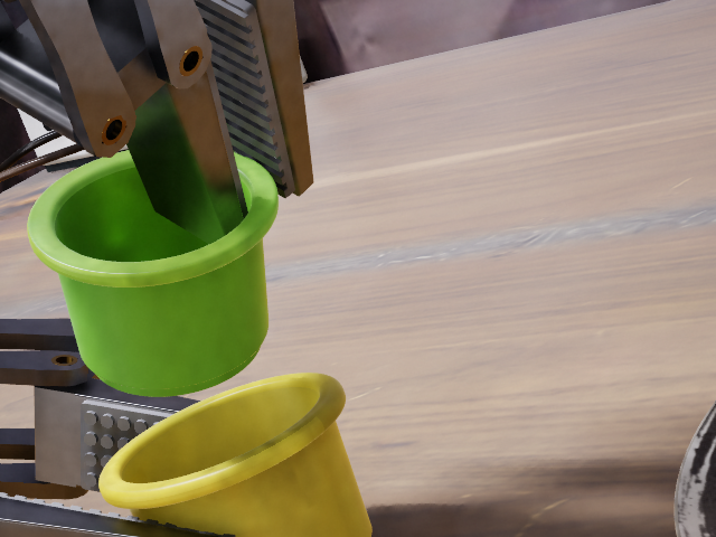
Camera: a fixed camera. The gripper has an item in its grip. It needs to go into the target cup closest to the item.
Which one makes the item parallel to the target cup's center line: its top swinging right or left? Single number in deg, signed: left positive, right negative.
11.3
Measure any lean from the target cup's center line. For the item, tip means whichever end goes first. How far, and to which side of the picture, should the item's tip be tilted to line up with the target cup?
11.3° to the right
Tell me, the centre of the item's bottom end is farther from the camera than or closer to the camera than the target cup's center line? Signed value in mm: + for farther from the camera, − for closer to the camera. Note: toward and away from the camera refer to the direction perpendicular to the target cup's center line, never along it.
1
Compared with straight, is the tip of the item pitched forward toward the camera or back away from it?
The tip is pitched back away from the camera.
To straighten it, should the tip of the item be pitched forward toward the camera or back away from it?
The tip should be pitched forward toward the camera.
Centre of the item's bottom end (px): (176, 346)
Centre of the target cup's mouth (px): (218, 430)
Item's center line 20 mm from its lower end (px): (162, 265)
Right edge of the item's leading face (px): (260, 325)
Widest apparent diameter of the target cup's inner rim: 216 px
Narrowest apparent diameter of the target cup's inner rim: 58 px
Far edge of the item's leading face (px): (163, 300)
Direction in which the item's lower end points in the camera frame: [0.10, 0.84, 0.54]
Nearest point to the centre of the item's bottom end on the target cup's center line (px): (182, 345)
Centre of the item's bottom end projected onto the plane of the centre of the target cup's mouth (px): (212, 430)
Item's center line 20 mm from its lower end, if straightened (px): (138, 259)
